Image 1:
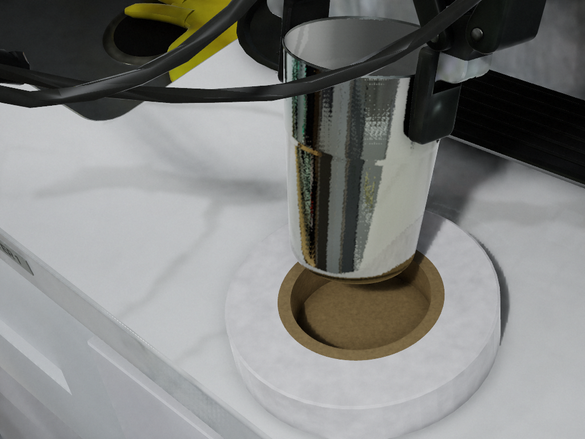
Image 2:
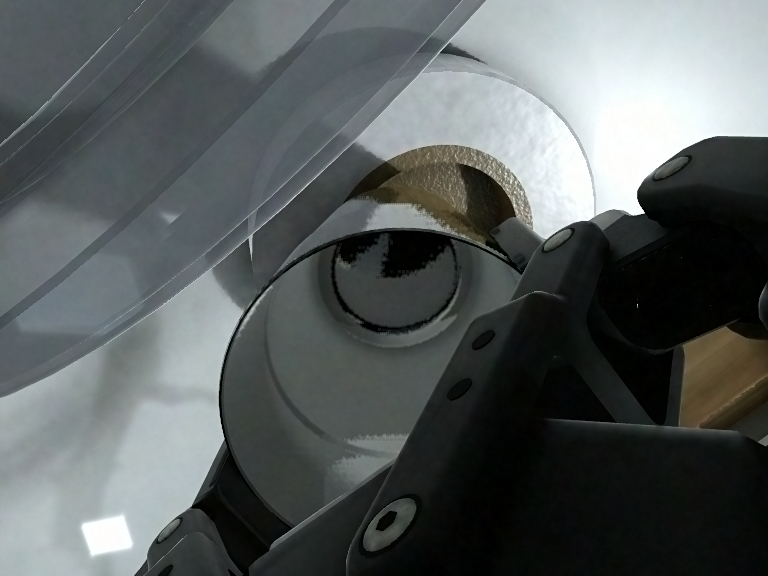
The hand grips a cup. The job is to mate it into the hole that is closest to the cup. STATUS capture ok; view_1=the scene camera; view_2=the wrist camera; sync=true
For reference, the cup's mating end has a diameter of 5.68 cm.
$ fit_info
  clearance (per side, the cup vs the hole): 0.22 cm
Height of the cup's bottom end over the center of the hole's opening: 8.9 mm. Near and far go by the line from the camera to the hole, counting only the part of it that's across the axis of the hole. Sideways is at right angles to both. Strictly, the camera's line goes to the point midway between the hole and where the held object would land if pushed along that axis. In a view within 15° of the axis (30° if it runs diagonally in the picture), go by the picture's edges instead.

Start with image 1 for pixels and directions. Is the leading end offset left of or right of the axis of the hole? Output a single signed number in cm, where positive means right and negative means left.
-0.2
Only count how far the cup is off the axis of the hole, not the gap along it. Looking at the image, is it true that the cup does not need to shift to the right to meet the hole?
No
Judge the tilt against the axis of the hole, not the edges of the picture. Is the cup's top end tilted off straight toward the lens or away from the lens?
Away from the lens, 14 degrees.
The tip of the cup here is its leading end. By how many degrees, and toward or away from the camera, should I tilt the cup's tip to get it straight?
14 degrees, away from the camera.
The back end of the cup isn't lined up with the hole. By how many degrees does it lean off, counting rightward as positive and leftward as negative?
+11°
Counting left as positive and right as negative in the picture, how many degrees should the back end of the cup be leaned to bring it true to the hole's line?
11°
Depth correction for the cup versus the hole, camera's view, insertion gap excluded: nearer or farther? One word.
nearer
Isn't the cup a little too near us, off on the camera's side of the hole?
No
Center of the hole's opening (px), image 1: (360, 295)
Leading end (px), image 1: (351, 257)
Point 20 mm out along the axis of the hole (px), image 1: (355, 263)
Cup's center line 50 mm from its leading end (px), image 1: (359, 154)
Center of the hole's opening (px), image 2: (432, 249)
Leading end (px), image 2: (395, 267)
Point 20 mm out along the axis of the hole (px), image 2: (450, 277)
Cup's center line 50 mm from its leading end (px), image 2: (398, 322)
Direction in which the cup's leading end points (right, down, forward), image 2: [0.00, -0.30, 0.95]
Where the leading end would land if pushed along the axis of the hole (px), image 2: (388, 255)
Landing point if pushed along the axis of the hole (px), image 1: (353, 271)
